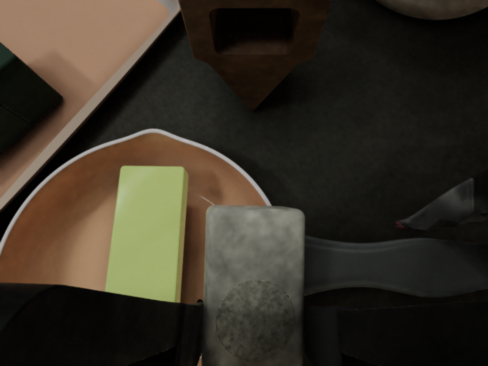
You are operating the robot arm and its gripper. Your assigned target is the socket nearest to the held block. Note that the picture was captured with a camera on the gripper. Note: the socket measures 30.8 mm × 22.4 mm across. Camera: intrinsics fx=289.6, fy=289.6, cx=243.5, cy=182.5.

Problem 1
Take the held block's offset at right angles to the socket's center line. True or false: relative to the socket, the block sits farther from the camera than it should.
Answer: True
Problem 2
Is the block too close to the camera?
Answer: No.
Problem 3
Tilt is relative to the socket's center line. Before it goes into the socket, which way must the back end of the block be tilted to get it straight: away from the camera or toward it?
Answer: The back end must be tilted 12° toward the camera.
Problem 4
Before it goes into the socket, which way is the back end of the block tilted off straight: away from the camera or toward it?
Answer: The back end is tilted 12° away from the camera.
